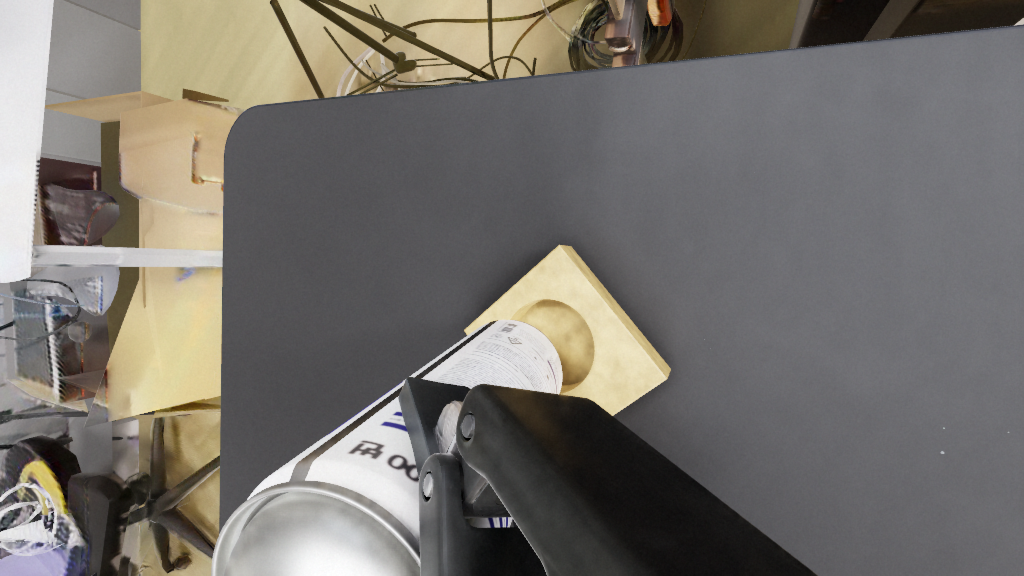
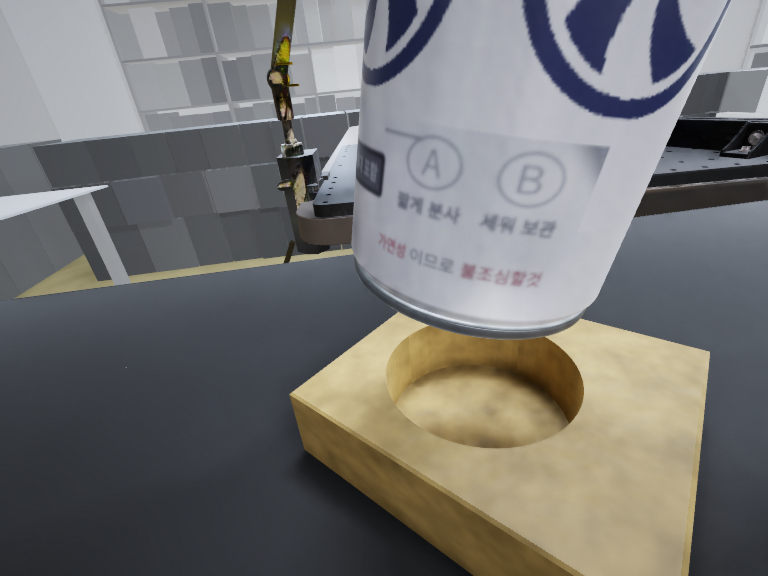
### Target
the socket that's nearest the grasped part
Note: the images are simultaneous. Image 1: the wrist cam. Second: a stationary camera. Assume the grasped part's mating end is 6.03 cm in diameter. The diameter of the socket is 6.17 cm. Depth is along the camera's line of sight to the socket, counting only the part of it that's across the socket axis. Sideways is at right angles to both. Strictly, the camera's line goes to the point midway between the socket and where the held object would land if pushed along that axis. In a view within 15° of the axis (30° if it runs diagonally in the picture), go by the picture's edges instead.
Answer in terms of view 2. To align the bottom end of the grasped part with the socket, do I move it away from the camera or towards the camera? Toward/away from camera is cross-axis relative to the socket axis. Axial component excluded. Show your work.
View 2: leading end at x=465, y=271, socket at x=478, y=369
View 1: leading end at x=511, y=369, socket at x=547, y=346
Let g be the gap along the axis, d the offset away from view 2's camera, and s the offset to the right in view 2
s ≈ -4.3 mm
In view 2 it looks 24.7 mm out along the axis: 0.77 g + 0.64 d + 0.01 s = 24.7
In view 1 it looks 24.2 mm out along the axis: 0.38 g - 0.74 d - 0.56 s = 24.2
Solving: g = 39.7 mm, d = -9.1 mm
Final answer: Away
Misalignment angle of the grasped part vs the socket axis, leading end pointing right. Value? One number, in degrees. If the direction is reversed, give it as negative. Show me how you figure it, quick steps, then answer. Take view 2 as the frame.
Leading end at x=465, y=271
50 mm back along its center line: x=519, y=45
If it were straight, that would be at x=467, y=45
The difference has a component of 52.3 px right
At about 5.31 px/mm, that's 52.3 / 5.31 = 9.8 mm
Its rear end leans asin(9.8 / 50) = 11° that way, so its leading end points left
Final answer: -11
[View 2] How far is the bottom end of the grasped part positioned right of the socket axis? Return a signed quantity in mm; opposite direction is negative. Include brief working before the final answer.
Leading end at x=465, y=271, socket at x=478, y=369
Gap along the axis ≈ 40.0 mm
Pushed straight in, it lands at x=464, y=387
Its miss has a component of 13.9 px left
Scale that way ≈ 3.21 px/mm
Offset = 13.9 / 3.21 = 4.3 mm
Final answer: -4.3
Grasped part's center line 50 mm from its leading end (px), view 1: x=485, y=402
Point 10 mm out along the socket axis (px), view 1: x=541, y=349
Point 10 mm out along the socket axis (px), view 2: x=479, y=344
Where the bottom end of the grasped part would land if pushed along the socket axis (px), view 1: x=536, y=356
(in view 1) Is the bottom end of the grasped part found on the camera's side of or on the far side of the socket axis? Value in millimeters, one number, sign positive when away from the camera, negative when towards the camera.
9.9
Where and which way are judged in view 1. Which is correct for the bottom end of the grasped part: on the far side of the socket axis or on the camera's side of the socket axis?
Far side
